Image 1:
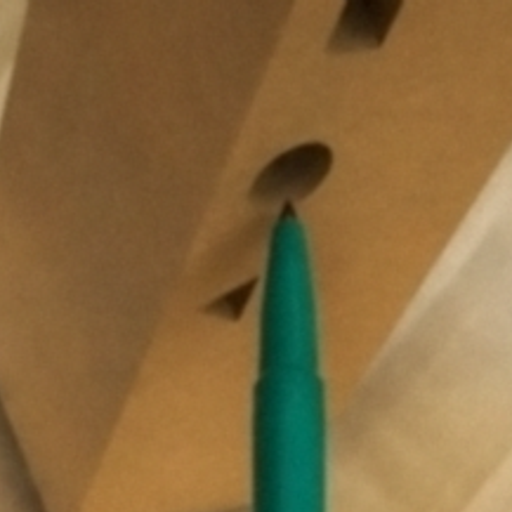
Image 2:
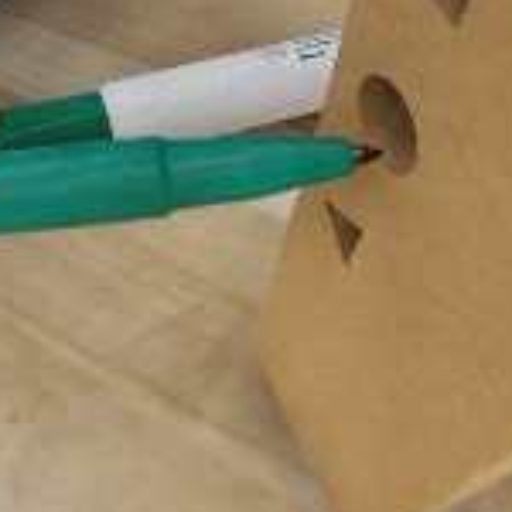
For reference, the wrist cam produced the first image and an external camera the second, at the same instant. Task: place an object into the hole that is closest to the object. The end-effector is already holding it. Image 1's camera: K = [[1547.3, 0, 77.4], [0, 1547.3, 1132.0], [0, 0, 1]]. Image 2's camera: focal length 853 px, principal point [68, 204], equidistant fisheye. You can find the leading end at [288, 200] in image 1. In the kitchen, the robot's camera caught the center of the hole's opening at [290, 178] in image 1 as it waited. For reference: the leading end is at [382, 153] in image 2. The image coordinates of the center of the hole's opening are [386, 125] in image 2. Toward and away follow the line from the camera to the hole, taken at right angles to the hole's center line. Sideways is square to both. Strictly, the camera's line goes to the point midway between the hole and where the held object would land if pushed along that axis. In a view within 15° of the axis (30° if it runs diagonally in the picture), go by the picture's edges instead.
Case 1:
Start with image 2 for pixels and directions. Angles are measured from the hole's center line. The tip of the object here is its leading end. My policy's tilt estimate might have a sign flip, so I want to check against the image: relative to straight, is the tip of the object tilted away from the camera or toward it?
The tip is tilted toward the camera.

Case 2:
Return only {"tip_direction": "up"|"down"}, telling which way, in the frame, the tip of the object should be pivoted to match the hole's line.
{"tip_direction": "up"}

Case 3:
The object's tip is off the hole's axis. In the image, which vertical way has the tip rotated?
Down

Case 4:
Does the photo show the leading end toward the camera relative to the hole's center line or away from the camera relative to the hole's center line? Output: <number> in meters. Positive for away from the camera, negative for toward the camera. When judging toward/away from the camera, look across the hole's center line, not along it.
0.0024

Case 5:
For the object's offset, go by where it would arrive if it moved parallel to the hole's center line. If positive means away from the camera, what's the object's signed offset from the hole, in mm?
+2.4 mm

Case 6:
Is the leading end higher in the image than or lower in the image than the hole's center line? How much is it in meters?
0.0023 m lower

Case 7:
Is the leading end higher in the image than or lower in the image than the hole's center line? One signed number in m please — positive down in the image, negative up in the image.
0.0023
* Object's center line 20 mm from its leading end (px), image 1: [288, 374]
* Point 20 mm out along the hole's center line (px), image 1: [358, 338]
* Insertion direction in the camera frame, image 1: [-0.36, -0.93, 0.08]
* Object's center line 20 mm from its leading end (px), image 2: [178, 174]
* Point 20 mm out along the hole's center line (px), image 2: [196, 192]
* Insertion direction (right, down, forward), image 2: [0.94, -0.32, 0.13]
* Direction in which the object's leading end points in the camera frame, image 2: [0.98, -0.10, -0.18]
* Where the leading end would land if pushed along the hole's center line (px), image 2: [383, 152]
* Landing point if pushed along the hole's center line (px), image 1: [287, 198]

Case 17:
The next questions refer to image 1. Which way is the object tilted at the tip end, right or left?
Right

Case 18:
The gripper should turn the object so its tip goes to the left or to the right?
So the tip goes to the left.
